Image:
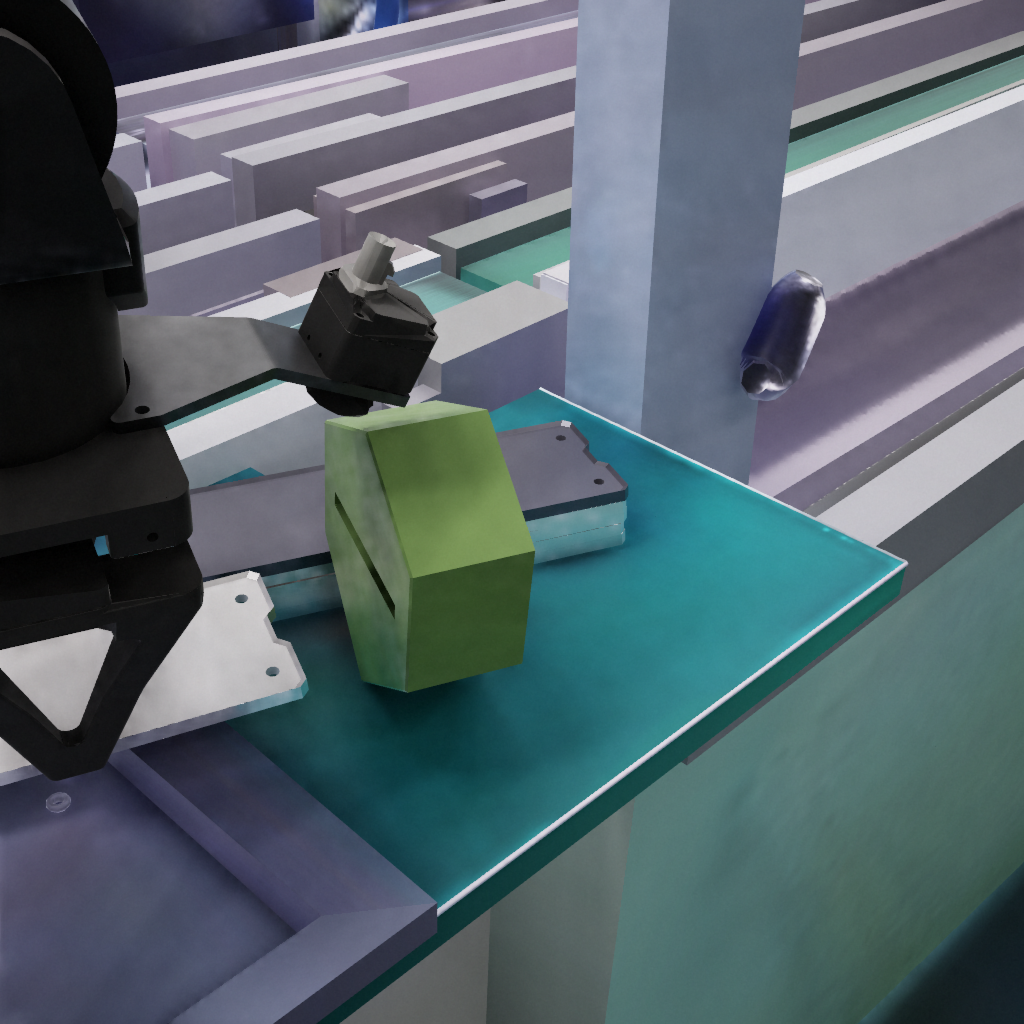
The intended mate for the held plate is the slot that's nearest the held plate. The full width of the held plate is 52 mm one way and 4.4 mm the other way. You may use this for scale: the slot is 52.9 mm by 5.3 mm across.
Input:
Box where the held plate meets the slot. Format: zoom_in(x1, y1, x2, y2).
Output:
zoom_in(10, 380, 550, 920)
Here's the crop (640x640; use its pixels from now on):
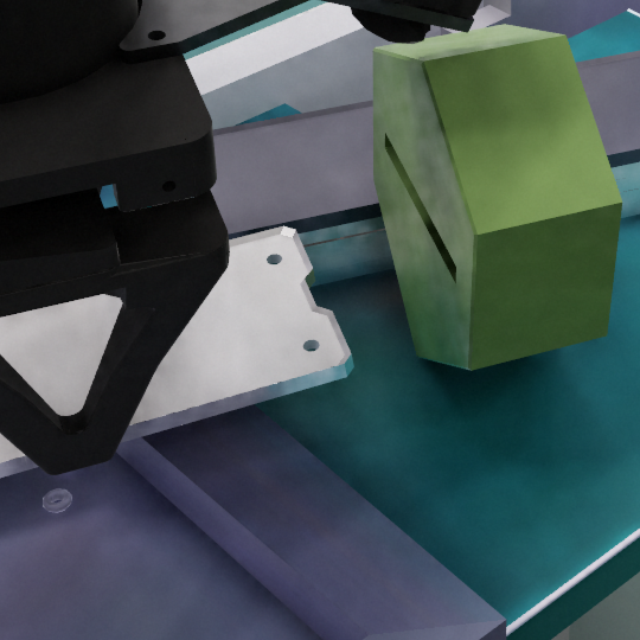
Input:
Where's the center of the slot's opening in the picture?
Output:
(418, 204)
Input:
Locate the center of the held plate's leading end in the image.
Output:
(324, 295)
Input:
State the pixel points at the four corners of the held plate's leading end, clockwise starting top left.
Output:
(294, 224), (354, 356), (355, 369), (296, 237)
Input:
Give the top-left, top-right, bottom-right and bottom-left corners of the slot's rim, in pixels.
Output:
(384, 131), (456, 267), (456, 284), (384, 147)
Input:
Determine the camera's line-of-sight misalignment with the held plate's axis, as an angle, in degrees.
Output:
81°
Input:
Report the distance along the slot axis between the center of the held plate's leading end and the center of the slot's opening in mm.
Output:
23.6 mm
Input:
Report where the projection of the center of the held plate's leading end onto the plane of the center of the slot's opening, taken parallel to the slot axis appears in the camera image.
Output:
(415, 274)
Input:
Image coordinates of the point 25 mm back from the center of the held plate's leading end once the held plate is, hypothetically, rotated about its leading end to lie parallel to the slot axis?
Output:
(223, 318)
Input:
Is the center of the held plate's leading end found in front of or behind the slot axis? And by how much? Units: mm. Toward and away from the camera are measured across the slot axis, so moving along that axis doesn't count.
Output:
Behind, 17.8 mm
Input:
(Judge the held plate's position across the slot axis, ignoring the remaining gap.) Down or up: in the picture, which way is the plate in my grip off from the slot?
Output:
down
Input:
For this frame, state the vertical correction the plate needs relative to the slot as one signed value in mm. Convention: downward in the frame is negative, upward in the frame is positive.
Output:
+16.5 mm
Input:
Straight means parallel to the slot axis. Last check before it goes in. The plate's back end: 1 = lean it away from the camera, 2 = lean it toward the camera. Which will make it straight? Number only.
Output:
2
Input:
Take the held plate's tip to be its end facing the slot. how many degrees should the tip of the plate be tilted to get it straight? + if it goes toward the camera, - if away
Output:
-2°
